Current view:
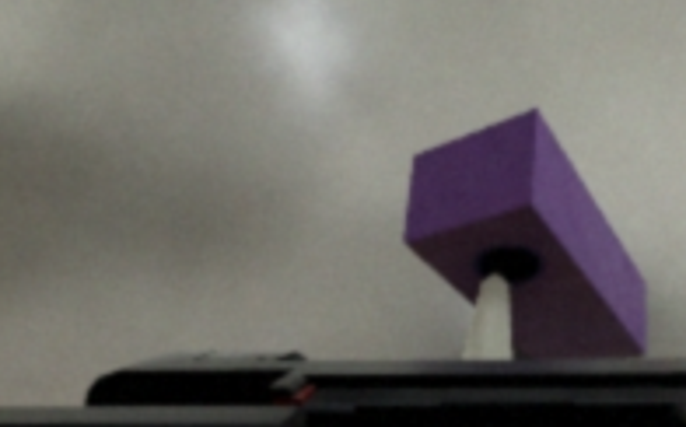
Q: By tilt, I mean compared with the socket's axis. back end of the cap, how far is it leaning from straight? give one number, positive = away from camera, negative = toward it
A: +8°

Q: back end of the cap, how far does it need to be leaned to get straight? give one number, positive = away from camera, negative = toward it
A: -8°

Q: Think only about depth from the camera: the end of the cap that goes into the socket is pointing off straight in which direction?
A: Toward the camera

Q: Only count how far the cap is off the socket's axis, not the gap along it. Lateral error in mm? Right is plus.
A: -3.1 mm

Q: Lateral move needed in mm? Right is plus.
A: 3.1 mm

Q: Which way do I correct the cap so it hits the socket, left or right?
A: right
